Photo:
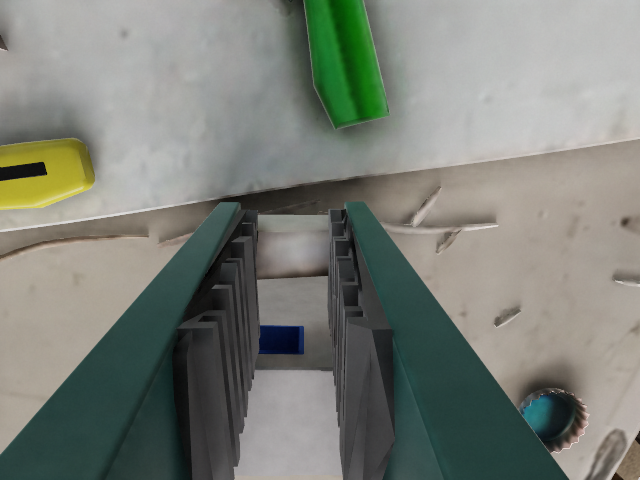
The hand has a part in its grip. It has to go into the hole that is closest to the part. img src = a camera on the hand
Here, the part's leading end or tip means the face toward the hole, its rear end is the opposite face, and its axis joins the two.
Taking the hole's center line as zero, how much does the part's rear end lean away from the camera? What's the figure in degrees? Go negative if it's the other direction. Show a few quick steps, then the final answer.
If it were straight, the part would be seen about 73° from end-on
It's seen about 65° from end-on
Its rear end leans 73 - 65 = 8° towards the camera, so its leading end points away from the camera
Answer: -8

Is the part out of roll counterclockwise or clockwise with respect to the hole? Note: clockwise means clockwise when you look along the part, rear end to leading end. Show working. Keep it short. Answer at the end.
Across its leading end, its midline runs from (251, 269) to (336, 265)
Matched to the hole, that would run from (252, 266) to (337, 267)
So it's rolled about 8° counterclockwise
Answer: Counterclockwise

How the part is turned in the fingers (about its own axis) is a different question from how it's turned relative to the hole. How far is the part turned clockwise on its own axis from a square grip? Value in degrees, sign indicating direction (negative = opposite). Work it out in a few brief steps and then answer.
Across its leading end, its midline runs from (251, 269) to (336, 265)
Square in the fingers, that would run from (252, 266) to (337, 267)
So it's rolled about 8° counterclockwise
Answer: -8

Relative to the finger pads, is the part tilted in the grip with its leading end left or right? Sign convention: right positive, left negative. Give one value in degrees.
-2
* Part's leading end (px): (295, 267)
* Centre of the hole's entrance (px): (255, 338)
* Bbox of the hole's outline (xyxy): [203, 325, 299, 353]
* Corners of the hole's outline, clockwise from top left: (216, 325), (299, 326), (299, 353), (203, 351)
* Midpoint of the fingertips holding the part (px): (293, 258)
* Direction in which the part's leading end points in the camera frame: [-0.03, 0.93, 0.36]
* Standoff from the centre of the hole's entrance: 17.0 mm
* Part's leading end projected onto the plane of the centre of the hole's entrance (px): (293, 340)
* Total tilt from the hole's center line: 8 degrees
